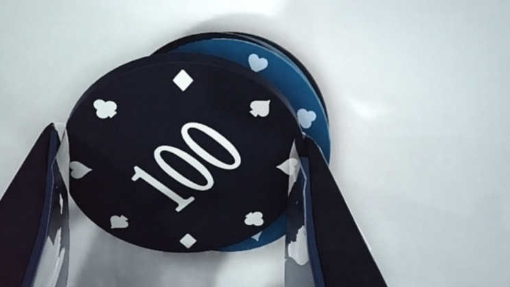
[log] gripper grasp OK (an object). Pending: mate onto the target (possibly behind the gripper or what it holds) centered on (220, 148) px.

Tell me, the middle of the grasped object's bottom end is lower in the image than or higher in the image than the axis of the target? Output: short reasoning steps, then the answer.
Leading end at x=186, y=156, target at x=220, y=148
Gap along the axis ≈ 9.5 mm
Pushed straight on, it lands at x=201, y=144
Its miss has a component of 3.8 px toward the top of the picture
Scale that way ≈ 5.52 px/mm
Offset = 3.8 / 5.52 = 0.7 mm
Final answer: Higher
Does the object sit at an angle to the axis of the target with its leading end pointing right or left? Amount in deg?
13° left
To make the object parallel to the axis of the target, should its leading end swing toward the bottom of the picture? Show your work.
Leading end at x=186, y=156
10 mm back along its center line: x=184, y=198
If it were straight, that would be at x=166, y=172
The difference has a component of 27.5 px toward the bottom of the picture
At about 6.55 px/mm, that's 27.5 / 6.55 = 4.2 mm
Its tail end leans asin(4.2 / 10) = 25° that way, so its leading end points toward the top of the picture
Final answer: Yes
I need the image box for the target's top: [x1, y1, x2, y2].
[117, 40, 327, 251]
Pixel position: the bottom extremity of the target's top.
x=222, y=252
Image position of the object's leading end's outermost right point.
x=303, y=144
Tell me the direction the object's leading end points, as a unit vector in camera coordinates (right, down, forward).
[-0.09, -0.57, 0.82]
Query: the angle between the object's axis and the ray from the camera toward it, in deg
38
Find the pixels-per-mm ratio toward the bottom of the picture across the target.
5.5
